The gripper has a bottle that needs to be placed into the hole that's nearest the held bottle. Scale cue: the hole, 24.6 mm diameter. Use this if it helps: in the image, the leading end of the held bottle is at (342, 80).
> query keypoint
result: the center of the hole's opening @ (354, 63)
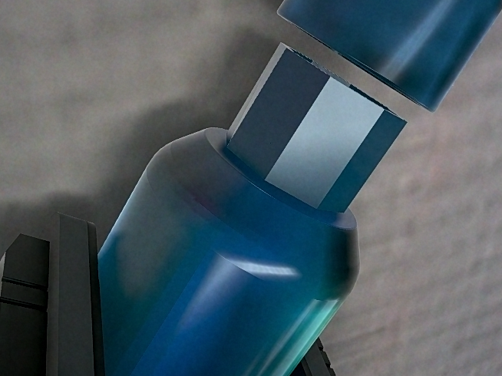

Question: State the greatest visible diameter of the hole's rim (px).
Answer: 159
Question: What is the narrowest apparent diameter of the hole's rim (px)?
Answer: 2
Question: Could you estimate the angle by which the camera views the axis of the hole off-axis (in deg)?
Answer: 90
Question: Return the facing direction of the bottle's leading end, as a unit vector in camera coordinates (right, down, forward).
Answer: [0.50, -0.82, -0.28]
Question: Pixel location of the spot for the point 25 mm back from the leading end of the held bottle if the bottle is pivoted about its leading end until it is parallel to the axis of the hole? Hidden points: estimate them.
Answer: (257, 208)
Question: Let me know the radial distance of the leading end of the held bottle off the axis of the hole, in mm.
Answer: 2.0
